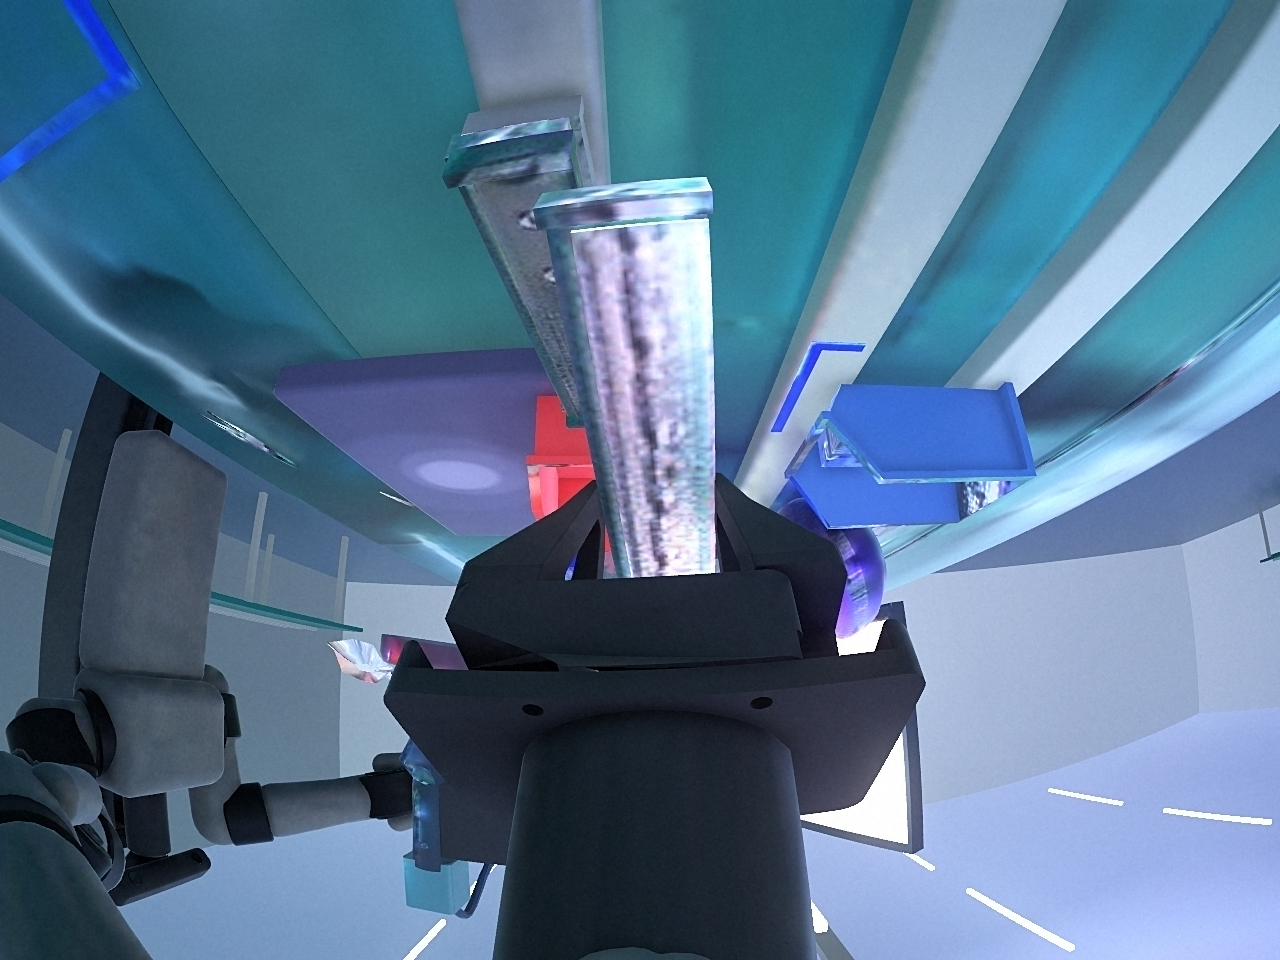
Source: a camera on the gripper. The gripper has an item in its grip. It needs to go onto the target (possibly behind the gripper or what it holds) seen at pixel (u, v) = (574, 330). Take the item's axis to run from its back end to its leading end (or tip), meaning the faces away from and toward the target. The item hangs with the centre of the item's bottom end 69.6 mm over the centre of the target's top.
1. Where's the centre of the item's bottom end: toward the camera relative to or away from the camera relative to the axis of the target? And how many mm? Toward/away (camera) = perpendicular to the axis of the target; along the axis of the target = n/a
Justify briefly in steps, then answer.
Leading end at (655,465), target at (574,330)
Gap along the axis ≈ 69.6 mm
Pushed straight on, it lands at (650,297)
Its miss has a component of 34.4 px toward the camera
Scale that way ≈ 1.45 px/mm
Offset = 34.4 / 1.45 = 23.7 mm
=> toward, 23.7 mm

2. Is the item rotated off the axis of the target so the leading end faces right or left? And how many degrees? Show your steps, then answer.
Leading end at (655,465)
10 mm back along its center line: (655,487)
If it were straight, that would be at (655,494)
The difference has a component of 1.2 px left
At about 3.1 px/mm, that's 1.2 / 3.1 = 0.4 mm
Its back end leans asin(0.4 / 10) = 2° that way, so its leading end points right
=> right, 2°

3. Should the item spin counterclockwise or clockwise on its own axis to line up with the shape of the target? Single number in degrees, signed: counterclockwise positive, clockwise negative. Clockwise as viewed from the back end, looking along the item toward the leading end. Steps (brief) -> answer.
Across its leading end, its midline runs from (595,469) to (714,461)
Matched to the target, that would run from (595,469) to (714,461)
So it's rolled about 0°
=> 0

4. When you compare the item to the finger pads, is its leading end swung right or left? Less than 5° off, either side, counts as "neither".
neither

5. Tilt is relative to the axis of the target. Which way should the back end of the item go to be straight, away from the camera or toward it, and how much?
Away from the camera, 26 degrees.

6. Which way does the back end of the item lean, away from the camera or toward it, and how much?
Toward the camera, 26 degrees.

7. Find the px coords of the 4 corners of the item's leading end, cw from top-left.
(542,193), (706,177), (714,612), (627,617)

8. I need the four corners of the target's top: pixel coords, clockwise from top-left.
(471,186), (573,170), (634,415), (576,419)

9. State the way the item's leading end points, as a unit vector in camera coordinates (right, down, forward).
[0.00, -0.70, 0.72]
